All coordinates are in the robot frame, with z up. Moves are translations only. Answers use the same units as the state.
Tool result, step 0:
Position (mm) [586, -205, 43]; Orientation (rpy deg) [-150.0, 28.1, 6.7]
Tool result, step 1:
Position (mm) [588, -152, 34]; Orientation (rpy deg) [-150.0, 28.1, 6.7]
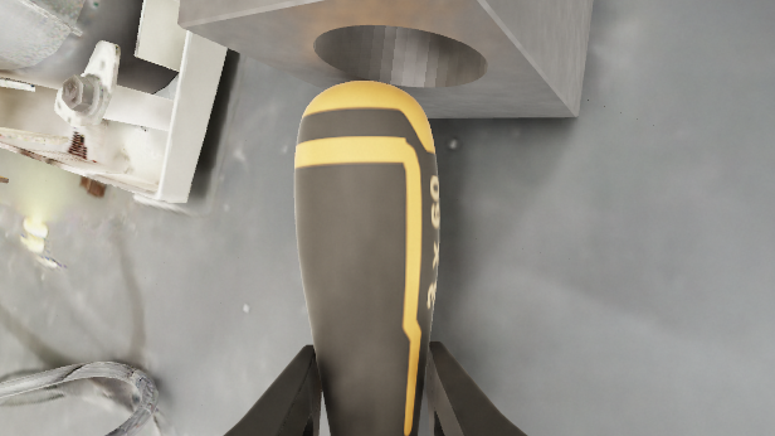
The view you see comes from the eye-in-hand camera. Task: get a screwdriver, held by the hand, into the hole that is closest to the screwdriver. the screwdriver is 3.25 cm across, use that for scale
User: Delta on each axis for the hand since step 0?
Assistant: [2, 53, -9]
